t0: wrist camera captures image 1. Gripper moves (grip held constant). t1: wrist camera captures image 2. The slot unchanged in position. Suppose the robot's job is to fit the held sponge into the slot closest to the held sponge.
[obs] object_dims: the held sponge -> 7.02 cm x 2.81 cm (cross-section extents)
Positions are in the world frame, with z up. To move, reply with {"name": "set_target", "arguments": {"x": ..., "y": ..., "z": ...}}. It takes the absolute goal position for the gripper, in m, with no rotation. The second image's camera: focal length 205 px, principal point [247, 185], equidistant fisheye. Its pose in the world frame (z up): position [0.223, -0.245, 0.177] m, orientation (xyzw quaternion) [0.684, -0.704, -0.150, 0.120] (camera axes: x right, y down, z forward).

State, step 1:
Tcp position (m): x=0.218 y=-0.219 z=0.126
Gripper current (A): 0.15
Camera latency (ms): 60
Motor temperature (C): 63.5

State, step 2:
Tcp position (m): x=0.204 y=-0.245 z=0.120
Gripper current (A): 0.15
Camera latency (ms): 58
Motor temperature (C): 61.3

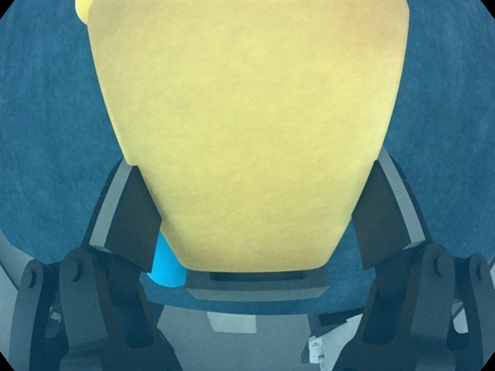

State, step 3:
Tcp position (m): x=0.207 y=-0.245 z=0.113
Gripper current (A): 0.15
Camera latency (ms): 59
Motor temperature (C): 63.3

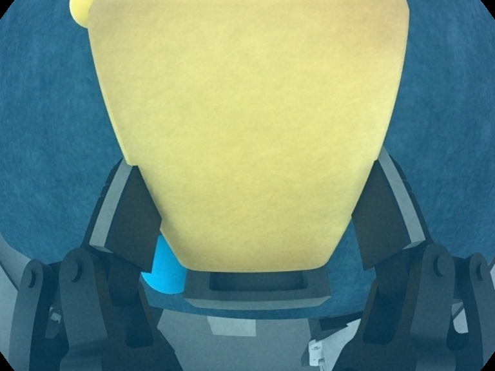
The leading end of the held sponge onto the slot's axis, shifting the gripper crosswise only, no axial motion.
{"name": "set_target", "arguments": {"x": 0.209, "y": -0.247, "z": 0.108}}
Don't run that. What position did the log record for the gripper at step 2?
x=0.204 y=-0.245 z=0.120
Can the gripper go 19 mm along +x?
{"name": "set_target", "arguments": {"x": 0.226, "y": -0.245, "z": 0.113}}
